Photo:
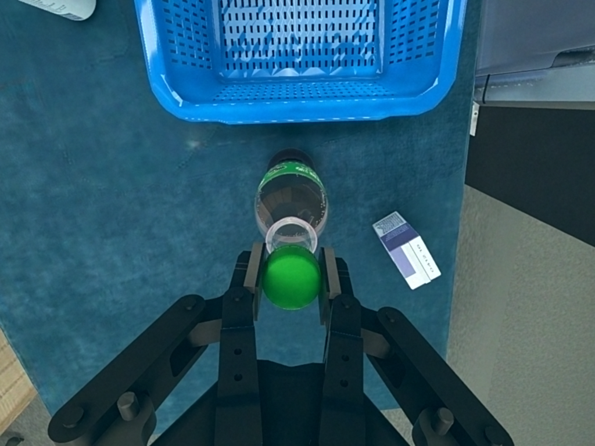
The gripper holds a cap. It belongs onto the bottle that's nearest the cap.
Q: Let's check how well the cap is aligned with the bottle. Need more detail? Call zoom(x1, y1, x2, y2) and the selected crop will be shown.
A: zoom(240, 200, 340, 300)
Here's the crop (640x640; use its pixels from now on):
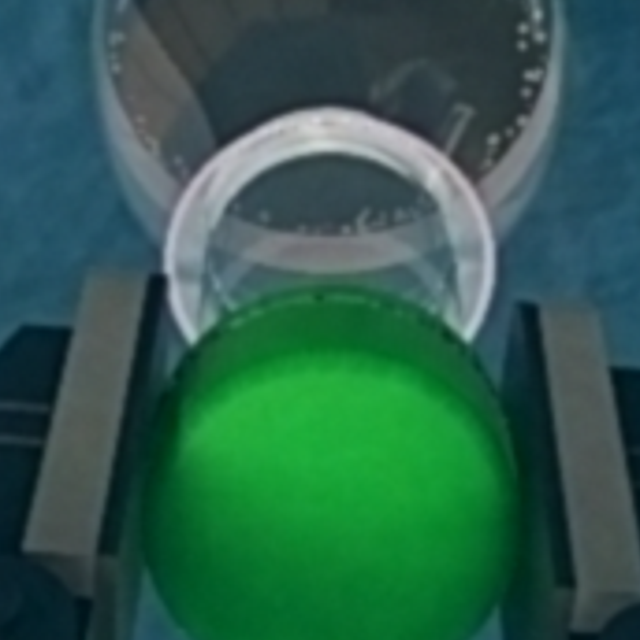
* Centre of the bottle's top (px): [329, 345]
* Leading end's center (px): [330, 453]
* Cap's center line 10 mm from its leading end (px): [330, 500]
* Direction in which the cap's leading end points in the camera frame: [-0.02, -0.23, 0.97]
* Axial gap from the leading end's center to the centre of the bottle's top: 16.3 mm
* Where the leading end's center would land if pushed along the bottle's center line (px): [330, 363]

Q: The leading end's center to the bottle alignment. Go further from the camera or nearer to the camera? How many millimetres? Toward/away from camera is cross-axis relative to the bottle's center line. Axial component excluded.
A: 1.8 mm nearer

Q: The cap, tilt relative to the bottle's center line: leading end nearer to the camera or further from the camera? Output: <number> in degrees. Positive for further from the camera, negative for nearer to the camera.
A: 9
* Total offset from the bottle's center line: 1.8 mm
